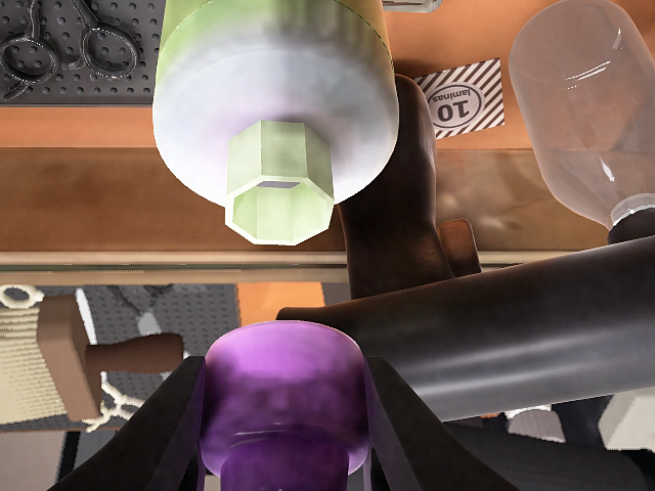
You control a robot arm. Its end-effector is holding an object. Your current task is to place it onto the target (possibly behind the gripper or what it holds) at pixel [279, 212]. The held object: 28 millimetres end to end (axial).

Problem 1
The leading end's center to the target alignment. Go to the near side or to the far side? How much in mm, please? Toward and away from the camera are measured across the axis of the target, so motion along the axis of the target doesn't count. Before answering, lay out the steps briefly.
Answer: Leading end at (284, 359), target at (279, 212)
Gap along the axis ≈ 31.0 mm
Pushed straight on, it lands at (281, 221)
Its miss has a component of 8.9 px to the far side
Scale that way ≈ 3.23 px/mm
Offset = 8.9 / 3.23 = 2.8 mm
Final answer: Near side, 2.8 mm
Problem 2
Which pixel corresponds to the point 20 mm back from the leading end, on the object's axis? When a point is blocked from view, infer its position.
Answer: (285, 473)
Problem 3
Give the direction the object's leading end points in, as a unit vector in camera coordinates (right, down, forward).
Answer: [-0.04, -0.78, 0.62]
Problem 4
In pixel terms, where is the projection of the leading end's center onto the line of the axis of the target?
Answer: (281, 352)
